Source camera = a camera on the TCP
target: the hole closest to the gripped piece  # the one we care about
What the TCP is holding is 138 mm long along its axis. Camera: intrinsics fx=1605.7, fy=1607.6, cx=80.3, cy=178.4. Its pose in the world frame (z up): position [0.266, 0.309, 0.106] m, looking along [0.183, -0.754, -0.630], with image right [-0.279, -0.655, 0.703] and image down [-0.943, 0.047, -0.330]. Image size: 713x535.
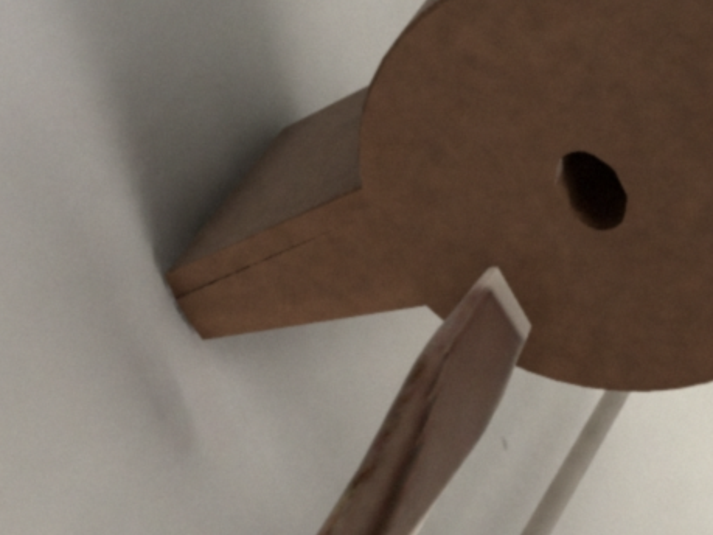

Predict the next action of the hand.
Swing the gripped piece's rear end 4 degrees right and 11 degrees towards the camera, pivoting on its leading end. Move the gripped piece 2.2 mm right and 5.5 mm away from the camera. Then slide it straight in.
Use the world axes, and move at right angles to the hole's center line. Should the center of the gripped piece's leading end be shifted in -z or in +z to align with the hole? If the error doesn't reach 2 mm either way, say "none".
-z
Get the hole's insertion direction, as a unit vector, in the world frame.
[0.45, -0.89, 0.00]
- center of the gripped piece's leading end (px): (510, 297)
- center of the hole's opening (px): (590, 191)
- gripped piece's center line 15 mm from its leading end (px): (427, 434)
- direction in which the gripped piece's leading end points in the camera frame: [0.54, -0.58, 0.61]
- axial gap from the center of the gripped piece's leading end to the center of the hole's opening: 27.4 mm
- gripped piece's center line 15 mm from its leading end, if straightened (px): (453, 414)
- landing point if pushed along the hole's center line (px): (590, 132)
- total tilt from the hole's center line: 12 degrees
